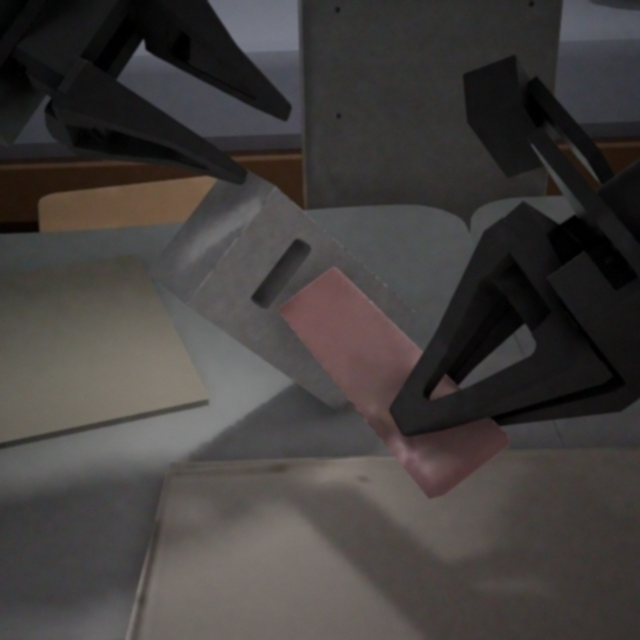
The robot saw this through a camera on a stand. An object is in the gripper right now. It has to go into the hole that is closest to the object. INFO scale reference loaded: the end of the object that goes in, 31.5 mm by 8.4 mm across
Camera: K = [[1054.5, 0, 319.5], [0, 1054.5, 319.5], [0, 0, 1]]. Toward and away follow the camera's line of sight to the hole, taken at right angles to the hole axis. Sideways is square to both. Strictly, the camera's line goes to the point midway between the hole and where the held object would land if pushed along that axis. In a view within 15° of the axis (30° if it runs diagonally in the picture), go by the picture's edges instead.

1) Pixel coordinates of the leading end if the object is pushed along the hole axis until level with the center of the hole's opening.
(281, 271)
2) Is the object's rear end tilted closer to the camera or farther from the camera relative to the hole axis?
farther
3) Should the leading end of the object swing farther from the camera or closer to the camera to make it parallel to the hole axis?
farther
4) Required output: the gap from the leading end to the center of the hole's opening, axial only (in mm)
20.0
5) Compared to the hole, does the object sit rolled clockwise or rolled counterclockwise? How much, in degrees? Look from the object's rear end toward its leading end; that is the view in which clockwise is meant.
13° clockwise
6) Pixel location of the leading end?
(306, 289)
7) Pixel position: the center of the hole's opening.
(281, 273)
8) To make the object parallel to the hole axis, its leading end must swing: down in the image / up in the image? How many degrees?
10° down
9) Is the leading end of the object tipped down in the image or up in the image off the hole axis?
up
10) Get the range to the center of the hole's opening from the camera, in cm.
45.4 cm
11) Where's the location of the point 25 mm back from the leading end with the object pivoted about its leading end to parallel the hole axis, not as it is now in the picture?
(340, 312)
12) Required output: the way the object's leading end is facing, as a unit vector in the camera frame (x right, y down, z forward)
[-0.51, -0.57, 0.65]
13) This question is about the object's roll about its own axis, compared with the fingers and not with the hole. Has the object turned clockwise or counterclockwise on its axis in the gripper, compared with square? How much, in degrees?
12° clockwise
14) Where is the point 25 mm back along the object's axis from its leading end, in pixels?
(337, 323)
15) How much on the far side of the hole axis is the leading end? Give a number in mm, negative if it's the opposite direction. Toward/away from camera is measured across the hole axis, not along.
-0.7
